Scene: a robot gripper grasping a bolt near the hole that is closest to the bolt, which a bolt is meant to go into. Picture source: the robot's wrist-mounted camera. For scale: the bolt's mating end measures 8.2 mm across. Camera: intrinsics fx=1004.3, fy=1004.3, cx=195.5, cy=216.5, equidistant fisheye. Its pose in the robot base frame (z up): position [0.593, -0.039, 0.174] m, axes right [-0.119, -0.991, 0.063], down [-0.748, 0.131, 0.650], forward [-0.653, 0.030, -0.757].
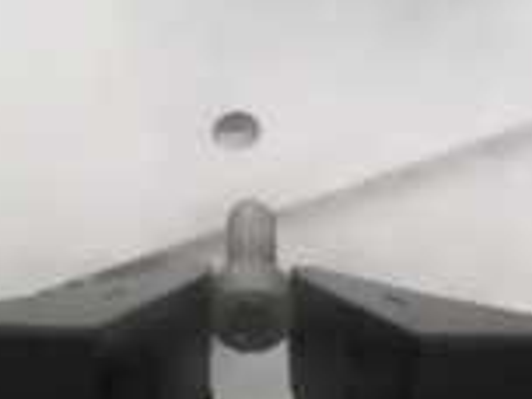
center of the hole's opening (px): (236, 132)
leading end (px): (251, 219)
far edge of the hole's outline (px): (239, 150)
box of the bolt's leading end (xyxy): [228, 199, 275, 238]
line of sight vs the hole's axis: 36.3°
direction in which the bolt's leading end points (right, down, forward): [0.05, -0.55, 0.84]
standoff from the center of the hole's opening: 23 mm
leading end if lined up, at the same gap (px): (249, 211)
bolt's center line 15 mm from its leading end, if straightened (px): (261, 279)
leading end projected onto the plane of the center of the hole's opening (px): (238, 139)

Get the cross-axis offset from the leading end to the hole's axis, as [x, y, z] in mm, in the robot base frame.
[1.9, 0.3, 0.0]

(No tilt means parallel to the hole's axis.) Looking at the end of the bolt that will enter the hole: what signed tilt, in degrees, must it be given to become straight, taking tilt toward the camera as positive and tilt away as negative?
8.5°

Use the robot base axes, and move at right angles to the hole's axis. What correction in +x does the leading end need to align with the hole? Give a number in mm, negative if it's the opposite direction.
2

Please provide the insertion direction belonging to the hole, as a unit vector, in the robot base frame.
[0.00, 0.00, -1.00]

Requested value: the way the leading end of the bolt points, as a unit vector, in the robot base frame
[-0.14, -0.10, -0.98]

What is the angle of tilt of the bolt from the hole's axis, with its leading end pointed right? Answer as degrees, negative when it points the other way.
5.2
